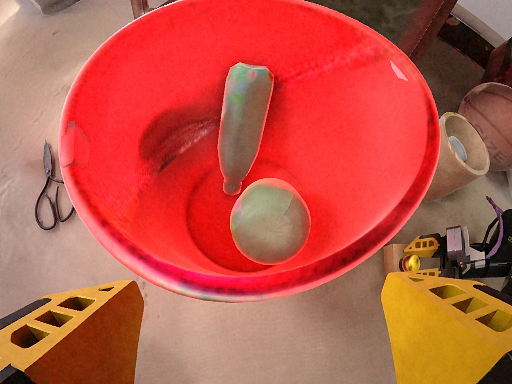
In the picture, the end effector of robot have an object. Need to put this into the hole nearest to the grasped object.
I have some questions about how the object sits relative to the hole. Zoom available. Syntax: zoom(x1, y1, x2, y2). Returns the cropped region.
zoom(360, 210, 460, 310)
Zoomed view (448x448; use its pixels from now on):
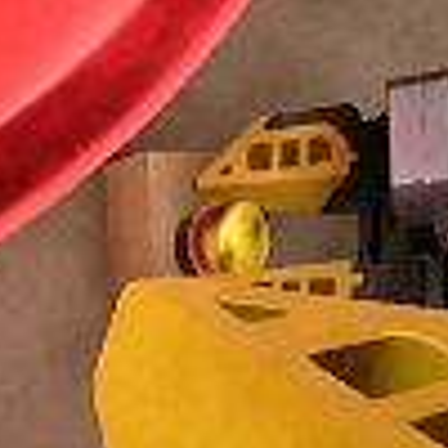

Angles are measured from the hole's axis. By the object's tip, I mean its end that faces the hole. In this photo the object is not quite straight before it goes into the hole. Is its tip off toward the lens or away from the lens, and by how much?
Toward the lens, 9°

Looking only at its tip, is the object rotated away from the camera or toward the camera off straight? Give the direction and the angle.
Toward the camera, 9°

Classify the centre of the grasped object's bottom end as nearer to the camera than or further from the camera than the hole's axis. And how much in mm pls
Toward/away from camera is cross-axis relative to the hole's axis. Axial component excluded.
Hard to tell from this view: somewhere between 9.0 mm nearer and 1.0 mm further. A closer look or another angle would help.

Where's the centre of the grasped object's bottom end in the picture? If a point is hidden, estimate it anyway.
(215, 243)

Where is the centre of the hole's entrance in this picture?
(205, 247)

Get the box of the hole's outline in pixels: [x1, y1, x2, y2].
[173, 207, 235, 287]

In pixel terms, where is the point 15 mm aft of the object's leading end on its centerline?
(243, 238)

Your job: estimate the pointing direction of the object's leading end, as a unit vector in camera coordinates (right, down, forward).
[-0.24, 0.32, 0.91]

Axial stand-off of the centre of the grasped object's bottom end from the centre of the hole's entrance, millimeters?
Hard to tell from this far: probably 0 to 49 mm. A closer look would help.

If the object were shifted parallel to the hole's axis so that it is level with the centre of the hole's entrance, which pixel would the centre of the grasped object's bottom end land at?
(200, 247)

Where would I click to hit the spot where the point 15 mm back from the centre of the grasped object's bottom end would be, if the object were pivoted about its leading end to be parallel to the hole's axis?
(239, 237)
